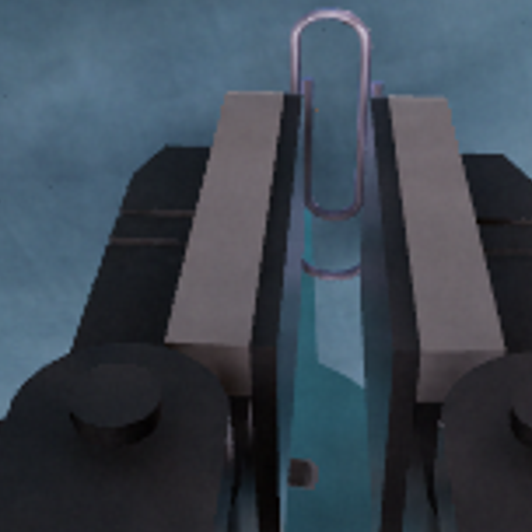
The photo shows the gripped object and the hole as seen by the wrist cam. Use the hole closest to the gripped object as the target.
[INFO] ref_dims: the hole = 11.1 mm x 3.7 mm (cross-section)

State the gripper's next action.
Tilt the gripped object's back end 12 deg right and 5 deg closer to the camera, pivoting on its leading end. Roll it 6 deg counterclockwise, as seen from its back end. Move the gripped object 1.6 mm left and 5.8 mm closer to the camera. Then slide it straight in.
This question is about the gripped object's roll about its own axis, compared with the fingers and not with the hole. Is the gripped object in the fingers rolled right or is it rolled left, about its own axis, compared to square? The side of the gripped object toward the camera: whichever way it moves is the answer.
left
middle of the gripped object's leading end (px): (330, 280)
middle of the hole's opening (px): (263, 468)
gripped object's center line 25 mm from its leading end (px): (335, 46)
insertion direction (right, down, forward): [-0.21, 0.78, 0.59]
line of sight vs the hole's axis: 37 deg
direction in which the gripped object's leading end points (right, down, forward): [-0.03, 0.86, 0.50]
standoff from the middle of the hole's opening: 25.0 mm
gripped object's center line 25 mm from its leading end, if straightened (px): (389, 68)
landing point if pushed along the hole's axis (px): (287, 434)
